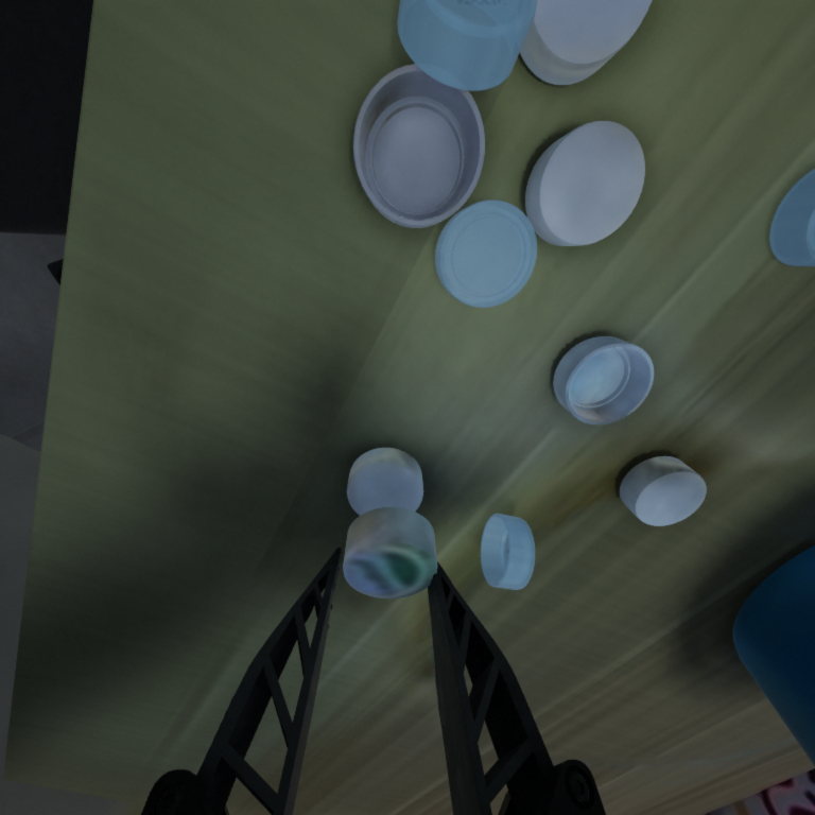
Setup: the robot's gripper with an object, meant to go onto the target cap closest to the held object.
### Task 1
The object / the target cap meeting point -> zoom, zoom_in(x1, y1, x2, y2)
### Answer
zoom_in(310, 450, 500, 640)
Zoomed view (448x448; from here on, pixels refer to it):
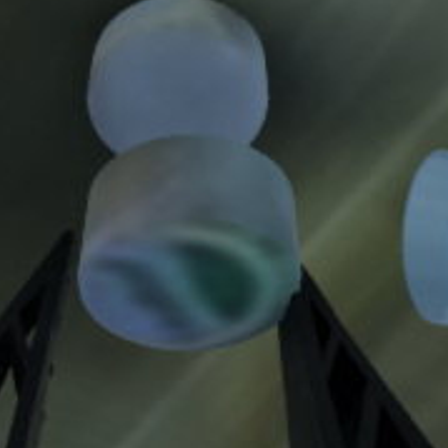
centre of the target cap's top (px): (177, 107)
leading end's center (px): (191, 204)
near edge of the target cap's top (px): (179, 31)
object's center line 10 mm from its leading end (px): (190, 261)
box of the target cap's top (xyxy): [88, 31, 268, 175]
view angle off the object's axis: 52°
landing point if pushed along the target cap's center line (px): (193, 108)
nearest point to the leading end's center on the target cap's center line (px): (173, 203)
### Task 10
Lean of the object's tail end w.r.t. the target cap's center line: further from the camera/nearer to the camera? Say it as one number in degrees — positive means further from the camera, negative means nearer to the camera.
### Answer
6
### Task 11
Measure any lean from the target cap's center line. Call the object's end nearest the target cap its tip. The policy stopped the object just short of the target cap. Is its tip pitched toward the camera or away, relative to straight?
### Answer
Its tip is pitched toward the camera.
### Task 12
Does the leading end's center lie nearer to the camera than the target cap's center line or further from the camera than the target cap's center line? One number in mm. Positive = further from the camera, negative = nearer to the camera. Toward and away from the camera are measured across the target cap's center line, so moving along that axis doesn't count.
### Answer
0
